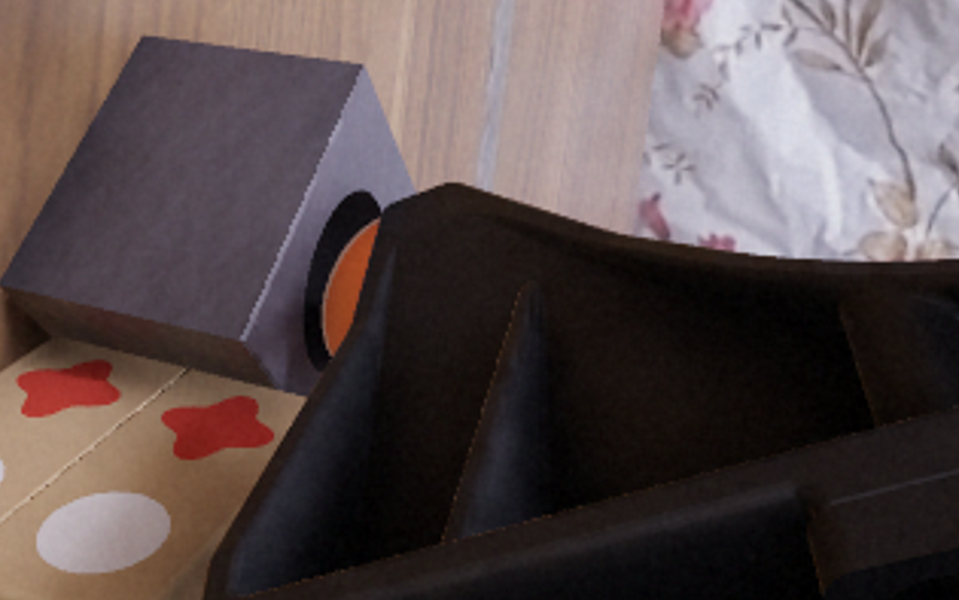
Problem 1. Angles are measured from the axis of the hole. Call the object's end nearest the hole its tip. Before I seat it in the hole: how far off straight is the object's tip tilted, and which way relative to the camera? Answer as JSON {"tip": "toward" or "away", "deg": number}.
{"tip": "away", "deg": 28}
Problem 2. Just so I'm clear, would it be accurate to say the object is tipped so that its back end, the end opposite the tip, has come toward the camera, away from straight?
Yes
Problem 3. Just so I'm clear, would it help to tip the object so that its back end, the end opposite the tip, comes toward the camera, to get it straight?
No
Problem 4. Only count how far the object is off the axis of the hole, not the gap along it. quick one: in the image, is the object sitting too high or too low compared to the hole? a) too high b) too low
b
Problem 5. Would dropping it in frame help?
No
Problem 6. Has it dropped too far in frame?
Yes
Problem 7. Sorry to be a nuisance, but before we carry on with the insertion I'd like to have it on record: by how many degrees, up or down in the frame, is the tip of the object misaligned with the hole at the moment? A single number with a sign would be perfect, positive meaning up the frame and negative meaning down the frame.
+8°
